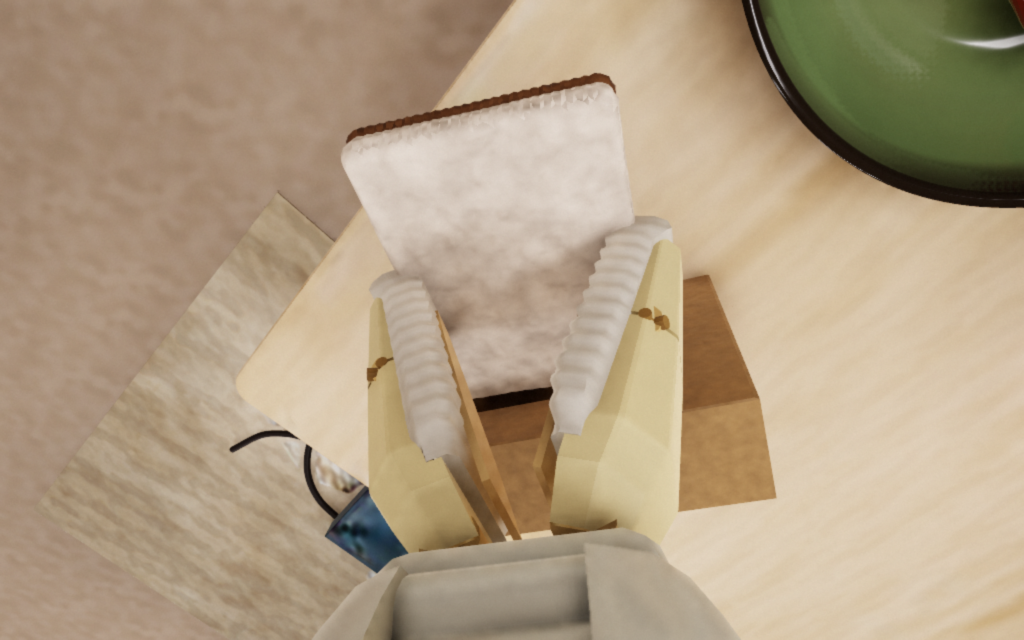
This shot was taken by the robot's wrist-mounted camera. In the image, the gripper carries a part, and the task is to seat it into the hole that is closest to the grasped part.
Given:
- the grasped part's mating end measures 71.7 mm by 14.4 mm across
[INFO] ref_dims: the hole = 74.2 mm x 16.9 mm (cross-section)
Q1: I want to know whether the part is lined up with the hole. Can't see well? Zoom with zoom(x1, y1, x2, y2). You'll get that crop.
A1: zoom(300, 80, 840, 620)
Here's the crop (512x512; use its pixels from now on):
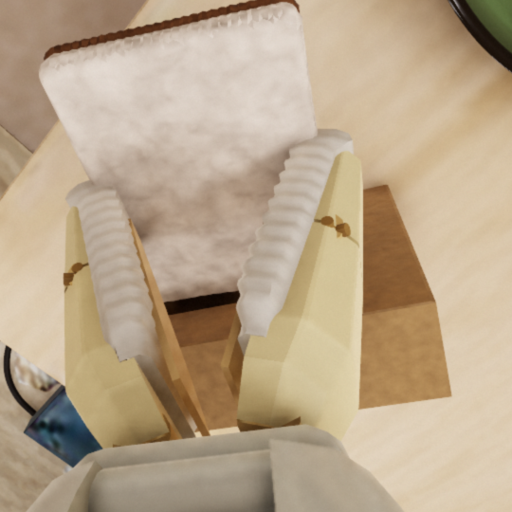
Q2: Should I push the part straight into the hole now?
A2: Not yet. Tilt the part's back end 21 degrees away from the camera, pivoting on its leading end. Then slide it straight in.
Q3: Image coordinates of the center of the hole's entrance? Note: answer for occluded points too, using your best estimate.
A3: [244, 289]
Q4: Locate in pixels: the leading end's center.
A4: [240, 280]
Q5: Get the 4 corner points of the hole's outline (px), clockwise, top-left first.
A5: [159, 295], [339, 259], [343, 282], [151, 319]
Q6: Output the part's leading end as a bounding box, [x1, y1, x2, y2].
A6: [154, 252, 333, 307]
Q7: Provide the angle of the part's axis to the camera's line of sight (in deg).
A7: 41 degrees
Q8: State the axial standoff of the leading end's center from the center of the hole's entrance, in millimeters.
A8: 4.3 mm
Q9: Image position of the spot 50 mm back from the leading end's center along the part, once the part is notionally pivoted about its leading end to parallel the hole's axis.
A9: [203, 160]
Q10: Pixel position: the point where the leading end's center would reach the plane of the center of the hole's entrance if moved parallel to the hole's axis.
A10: [243, 289]
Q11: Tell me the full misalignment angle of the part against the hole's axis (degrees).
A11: 21 degrees
